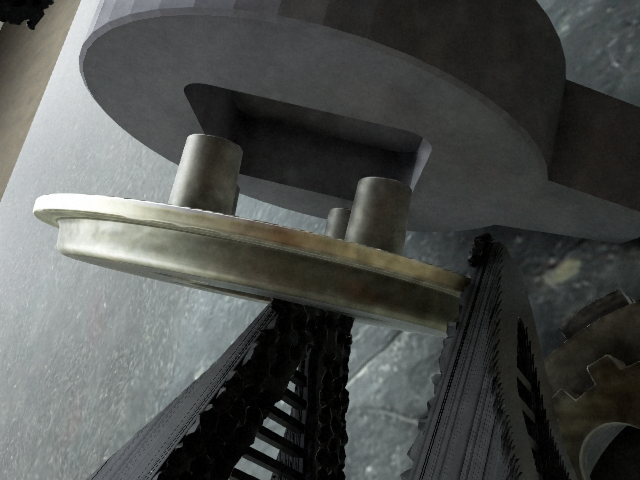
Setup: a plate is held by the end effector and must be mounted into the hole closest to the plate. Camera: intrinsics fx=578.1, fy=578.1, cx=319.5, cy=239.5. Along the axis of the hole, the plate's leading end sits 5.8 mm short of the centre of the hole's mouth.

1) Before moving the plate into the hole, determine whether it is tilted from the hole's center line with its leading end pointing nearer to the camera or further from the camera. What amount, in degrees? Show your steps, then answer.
If it were straight, the plate would be seen about 73° from end-on
It's seen about 76° from end-on
Its back end leans 76 - 73 = 3° further from the camera, so its leading end points nearer to the camera
Final answer: Nearer, 3 degrees

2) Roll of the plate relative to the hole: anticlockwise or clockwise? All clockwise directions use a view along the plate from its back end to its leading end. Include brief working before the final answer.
Across its leading end, its midline runs from (193, 159) to (388, 206)
Matched to the hole, that would run from (196, 164) to (391, 202)
So it's rolled about 11° clockwise
Final answer: Clockwise

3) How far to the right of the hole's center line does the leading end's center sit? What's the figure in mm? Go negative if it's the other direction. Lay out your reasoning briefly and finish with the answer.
Leading end at (292, 183), hole at (308, 156)
Gap along the axis ≈ 5.8 mm
Pushed straight in, it lands at (298, 162)
Its miss has a component of 8.3 px to the left
Scale that way ≈ 3.99 px/mm
Offset = 8.3 / 3.99 = 2.1 mm
Final answer: -2.1

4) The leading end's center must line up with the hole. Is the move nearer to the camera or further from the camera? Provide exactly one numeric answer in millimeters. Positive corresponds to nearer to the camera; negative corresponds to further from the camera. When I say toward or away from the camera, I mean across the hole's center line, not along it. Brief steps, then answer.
Leading end at (292, 183), hole at (308, 156)
Gap along the axis ≈ 5.8 mm
Pushed straight in, it lands at (298, 162)
Its miss has a component of 8.0 px further from the camera
Scale that way ≈ 1.37 px/mm
Offset = 8.0 / 1.37 = 5.8 mm
Final answer: 5.8

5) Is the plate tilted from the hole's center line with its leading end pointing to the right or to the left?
Left

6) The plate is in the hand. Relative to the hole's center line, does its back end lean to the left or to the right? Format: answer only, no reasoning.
Right

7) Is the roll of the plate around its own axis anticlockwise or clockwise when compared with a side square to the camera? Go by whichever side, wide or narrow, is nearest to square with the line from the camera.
Clockwise

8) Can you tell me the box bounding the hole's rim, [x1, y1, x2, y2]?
[176, 77, 437, 213]

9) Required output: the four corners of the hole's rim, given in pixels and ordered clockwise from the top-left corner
(176, 77), (437, 137), (402, 213), (222, 169)

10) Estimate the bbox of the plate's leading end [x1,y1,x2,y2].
[185, 127, 420, 221]

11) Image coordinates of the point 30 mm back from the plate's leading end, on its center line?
(267, 299)

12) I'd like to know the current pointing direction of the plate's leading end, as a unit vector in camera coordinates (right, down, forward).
[0.20, -0.97, 0.15]

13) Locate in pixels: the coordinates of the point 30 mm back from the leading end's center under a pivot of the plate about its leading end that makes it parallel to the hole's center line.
(260, 297)

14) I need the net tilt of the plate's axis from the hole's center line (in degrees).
5 degrees
